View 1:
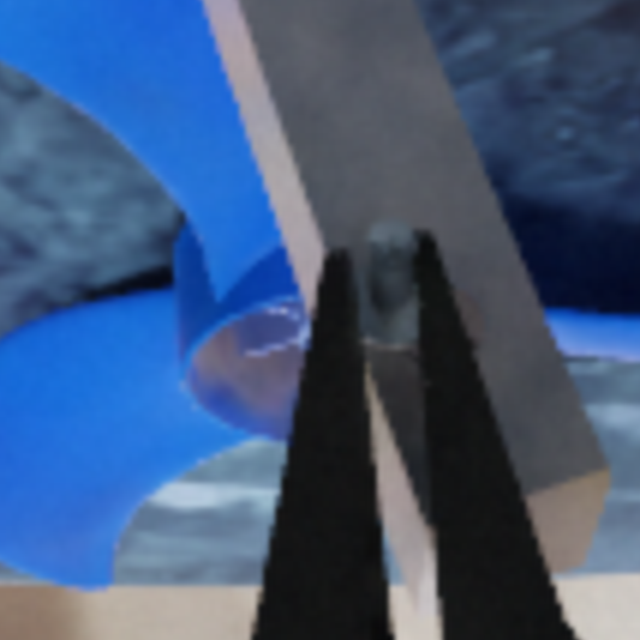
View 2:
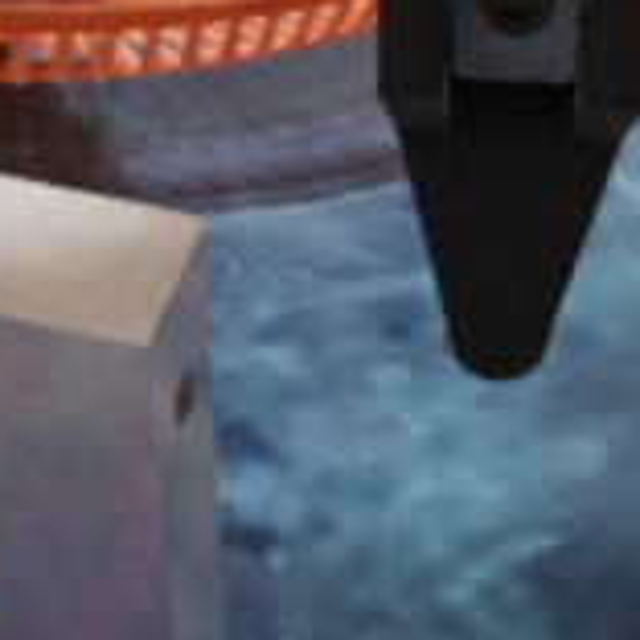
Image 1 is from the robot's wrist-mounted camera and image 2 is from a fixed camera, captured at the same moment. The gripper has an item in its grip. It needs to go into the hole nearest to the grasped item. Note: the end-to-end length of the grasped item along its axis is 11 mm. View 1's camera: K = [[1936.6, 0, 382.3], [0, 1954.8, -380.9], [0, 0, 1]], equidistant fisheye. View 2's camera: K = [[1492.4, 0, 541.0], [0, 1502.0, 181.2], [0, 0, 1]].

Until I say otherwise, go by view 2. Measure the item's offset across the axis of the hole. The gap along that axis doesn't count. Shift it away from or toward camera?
Away

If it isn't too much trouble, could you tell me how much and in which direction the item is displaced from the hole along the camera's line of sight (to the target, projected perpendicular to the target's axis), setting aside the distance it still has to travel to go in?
2 mm toward the camera

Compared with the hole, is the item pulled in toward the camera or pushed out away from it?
Pulled in

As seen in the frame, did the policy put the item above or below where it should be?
Above

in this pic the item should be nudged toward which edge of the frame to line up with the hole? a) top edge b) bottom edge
b
